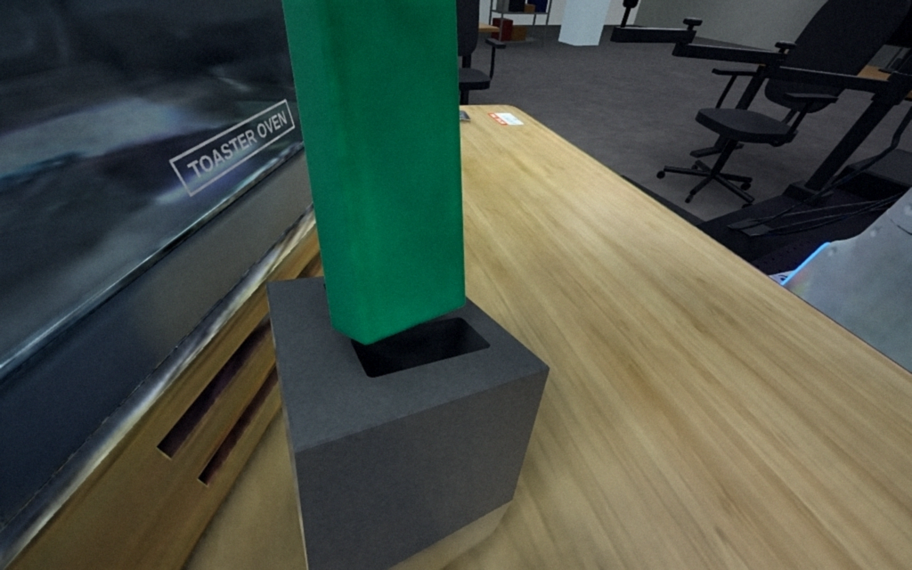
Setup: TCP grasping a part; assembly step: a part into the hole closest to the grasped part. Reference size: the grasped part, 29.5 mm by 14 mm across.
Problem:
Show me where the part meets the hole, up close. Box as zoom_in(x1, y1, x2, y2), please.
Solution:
zoom_in(130, 0, 690, 560)
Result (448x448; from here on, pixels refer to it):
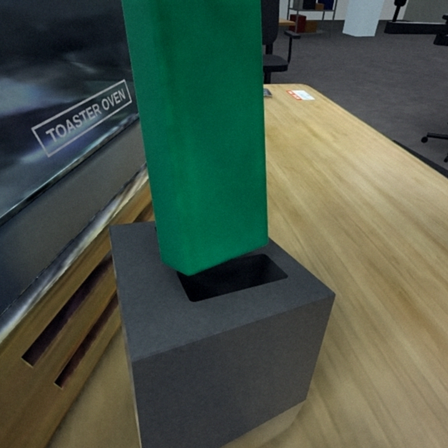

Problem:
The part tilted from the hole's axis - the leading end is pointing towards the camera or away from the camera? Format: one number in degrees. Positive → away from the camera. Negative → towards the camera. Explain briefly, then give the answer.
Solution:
If it were straight, the part would be seen about 59° from end-on
It's seen about 69° from end-on
Its tail end leans 69 - 59 = 10° away from the camera, so its leading end points towards the camera
Answer: -10

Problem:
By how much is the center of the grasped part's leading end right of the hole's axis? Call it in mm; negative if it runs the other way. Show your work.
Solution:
Leading end at [218, 253], hole at [233, 274]
Gap along the axis ≈ 5.7 mm
Pushed straight in, it lands at [218, 270]
Its miss has a component of 16.0 px left
Scale that way ≈ 3.36 px/mm
Offset = 16.0 / 3.36 = 4.8 mm
Answer: -4.8

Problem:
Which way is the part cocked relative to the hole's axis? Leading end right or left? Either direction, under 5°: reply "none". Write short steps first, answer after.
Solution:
Leading end at [218, 253]
50 mm back along its center line: [201, 60]
If it were straight, that would be at [230, 54]
The difference has a component of 31.0 px left
At about 4.47 px/mm, that's 31.0 / 4.47 = 6.9 mm
Its tail end leans asin(6.9 / 50) = 8° that way, so its leading end points right
Answer: right

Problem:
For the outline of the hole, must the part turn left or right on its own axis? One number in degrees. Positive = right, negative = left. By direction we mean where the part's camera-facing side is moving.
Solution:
-16

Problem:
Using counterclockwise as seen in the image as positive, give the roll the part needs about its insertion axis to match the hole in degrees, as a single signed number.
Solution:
-16
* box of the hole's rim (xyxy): [175, 253, 289, 303]
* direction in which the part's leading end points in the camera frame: [0.04, 0.96, 0.28]
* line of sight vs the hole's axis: 55°
